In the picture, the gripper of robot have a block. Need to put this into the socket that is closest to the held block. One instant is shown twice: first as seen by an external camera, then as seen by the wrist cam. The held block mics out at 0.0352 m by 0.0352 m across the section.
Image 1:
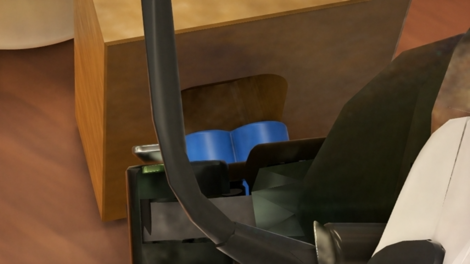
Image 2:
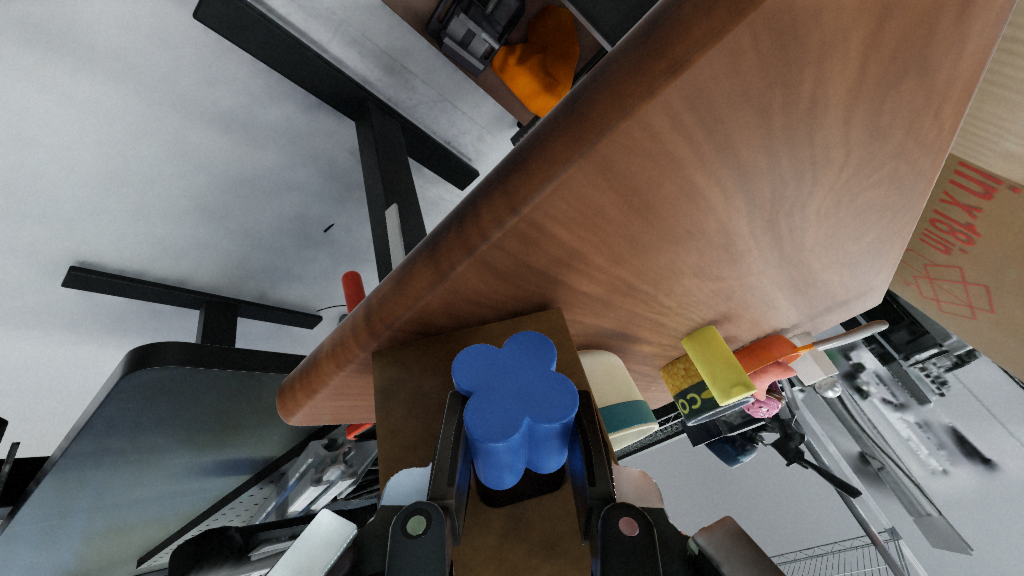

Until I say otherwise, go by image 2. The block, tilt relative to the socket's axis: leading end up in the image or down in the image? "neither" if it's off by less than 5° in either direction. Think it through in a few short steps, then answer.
Leading end at (514, 434)
30 mm back along its center line: (513, 396)
If it were straight, that would be at (513, 416)
The difference has a component of 20.7 px up in the image
At about 3.13 px/mm, that's 20.7 / 3.13 = 6.6 mm
Its tail end leans asin(6.6 / 30) = 13° that way, so its leading end points down in the image
Answer: down

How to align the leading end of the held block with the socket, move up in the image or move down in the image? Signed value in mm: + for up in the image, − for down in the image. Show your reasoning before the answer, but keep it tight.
Leading end at (514, 434), socket at (514, 444)
Gap along the axis ≈ 9.2 mm
Pushed straight in, it lands at (514, 439)
Its miss has a component of 5.1 px up in the image
Scale that way ≈ 2.63 px/mm
Offset = 5.1 / 2.63 = 1.9 mm
Answer: -1.9

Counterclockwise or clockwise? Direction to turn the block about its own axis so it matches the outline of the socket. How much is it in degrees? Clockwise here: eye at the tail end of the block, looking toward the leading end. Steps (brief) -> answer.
Across its leading end, its midline runs from (470, 449) to (556, 420)
Matched to the socket, that would run from (469, 446) to (558, 423)
So it's rolled about 4° counterclockwise
Answer: clockwise, 4°
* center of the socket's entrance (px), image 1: (222, 115)
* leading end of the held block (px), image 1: (228, 143)
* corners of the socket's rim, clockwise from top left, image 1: (162, 92), (291, 68), (277, 137), (157, 160)
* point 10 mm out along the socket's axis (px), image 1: (230, 142)
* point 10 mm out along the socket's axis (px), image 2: (514, 439)
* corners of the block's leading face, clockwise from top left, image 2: (459, 408), (540, 383), (575, 464), (482, 498)
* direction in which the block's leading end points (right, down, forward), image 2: [0.02, 0.70, 0.71]
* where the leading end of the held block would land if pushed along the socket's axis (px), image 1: (220, 119)

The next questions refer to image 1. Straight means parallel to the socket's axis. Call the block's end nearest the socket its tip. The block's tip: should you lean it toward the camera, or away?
away

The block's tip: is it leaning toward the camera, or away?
toward
